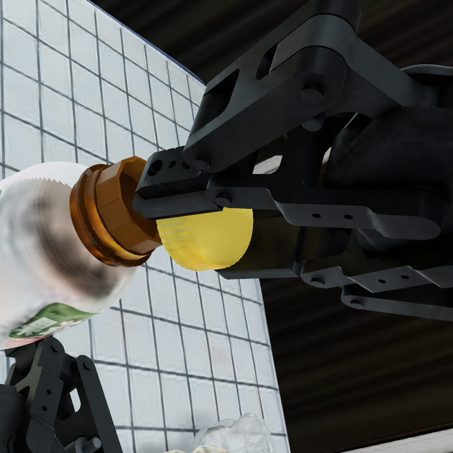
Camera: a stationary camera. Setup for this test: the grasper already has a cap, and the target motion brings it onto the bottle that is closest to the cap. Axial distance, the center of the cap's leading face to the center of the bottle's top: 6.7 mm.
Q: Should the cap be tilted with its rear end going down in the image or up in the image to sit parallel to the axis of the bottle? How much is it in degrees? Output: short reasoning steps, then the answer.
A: Leading end at (194, 218)
10 mm back along its center line: (214, 215)
If it were straight, that would be at (215, 208)
The difference has a component of 5.4 px down in the image
At about 2.76 px/mm, that's 5.4 / 2.76 = 2.0 mm
Its rear end leans asin(2.0 / 10) = 12° that way, so its leading end points up in the image
So: up, 12 degrees
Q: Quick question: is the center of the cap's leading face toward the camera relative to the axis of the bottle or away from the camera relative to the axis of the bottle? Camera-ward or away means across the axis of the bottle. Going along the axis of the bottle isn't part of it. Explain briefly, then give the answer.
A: Leading end at (194, 218), bottle at (149, 199)
Gap along the axis ≈ 6.7 mm
Pushed straight on, it lands at (180, 224)
Its miss has a component of 16.9 px away from the camera
Scale that way ≈ 1.47 px/mm
Offset = 16.9 / 1.47 = 11.5 mm
So: away
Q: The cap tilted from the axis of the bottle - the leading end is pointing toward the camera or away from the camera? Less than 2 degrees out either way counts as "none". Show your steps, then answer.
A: Leading end at (194, 218)
10 mm back along its center line: (214, 215)
If it were straight, that would be at (215, 208)
The difference has a component of 3.0 px toward the camera
At about 1.33 px/mm, that's 3.0 / 1.33 = 2.3 mm
Its rear end leans asin(2.3 / 10) = 13° that way, so its leading end points away from the camera
So: away
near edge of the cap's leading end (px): (157, 233)
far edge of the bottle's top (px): (172, 190)
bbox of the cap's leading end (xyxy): [155, 165, 228, 271]
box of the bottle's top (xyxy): [116, 155, 179, 243]
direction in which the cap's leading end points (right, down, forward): [-0.76, 0.10, 0.64]
